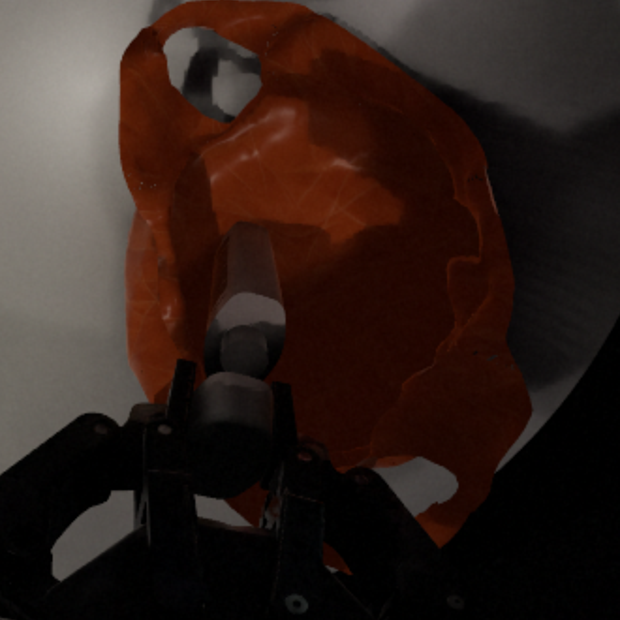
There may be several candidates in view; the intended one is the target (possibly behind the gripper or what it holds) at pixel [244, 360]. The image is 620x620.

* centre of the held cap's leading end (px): (226, 417)
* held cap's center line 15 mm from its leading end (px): (223, 450)
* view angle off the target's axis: 32 degrees
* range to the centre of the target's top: 20.3 cm
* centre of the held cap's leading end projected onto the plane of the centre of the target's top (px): (227, 384)
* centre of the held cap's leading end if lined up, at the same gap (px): (245, 392)
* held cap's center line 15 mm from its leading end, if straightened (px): (225, 444)

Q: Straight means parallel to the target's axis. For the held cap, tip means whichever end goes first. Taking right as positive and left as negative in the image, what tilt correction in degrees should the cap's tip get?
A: -3°

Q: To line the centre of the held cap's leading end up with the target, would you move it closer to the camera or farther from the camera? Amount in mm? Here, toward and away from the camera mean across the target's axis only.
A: 11 mm closer

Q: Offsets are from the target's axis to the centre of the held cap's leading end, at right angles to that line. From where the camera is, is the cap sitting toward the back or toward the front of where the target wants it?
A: back

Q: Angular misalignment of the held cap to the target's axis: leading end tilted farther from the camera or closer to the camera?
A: closer
